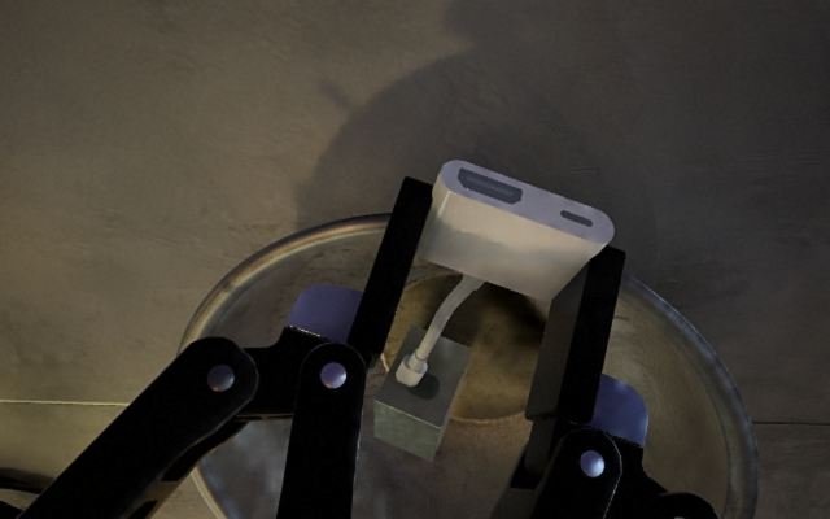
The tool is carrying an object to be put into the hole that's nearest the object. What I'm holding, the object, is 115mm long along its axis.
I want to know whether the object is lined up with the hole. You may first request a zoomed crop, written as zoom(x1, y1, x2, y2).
zoom(350, 320, 480, 450)
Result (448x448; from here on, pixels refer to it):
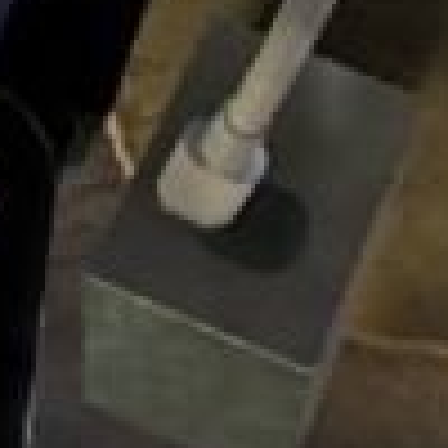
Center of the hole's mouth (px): x=249, y=221
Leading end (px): x=183, y=216
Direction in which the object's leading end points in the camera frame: [-0.23, 0.49, 0.84]
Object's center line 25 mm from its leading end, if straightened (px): x=192, y=110
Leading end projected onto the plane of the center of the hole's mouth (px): x=182, y=223

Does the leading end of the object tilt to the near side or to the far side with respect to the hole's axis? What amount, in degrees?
3° to the far side

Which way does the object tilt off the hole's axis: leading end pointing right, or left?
Left

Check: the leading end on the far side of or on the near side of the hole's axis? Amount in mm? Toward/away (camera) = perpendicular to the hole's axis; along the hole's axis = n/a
1.1 mm to the near side
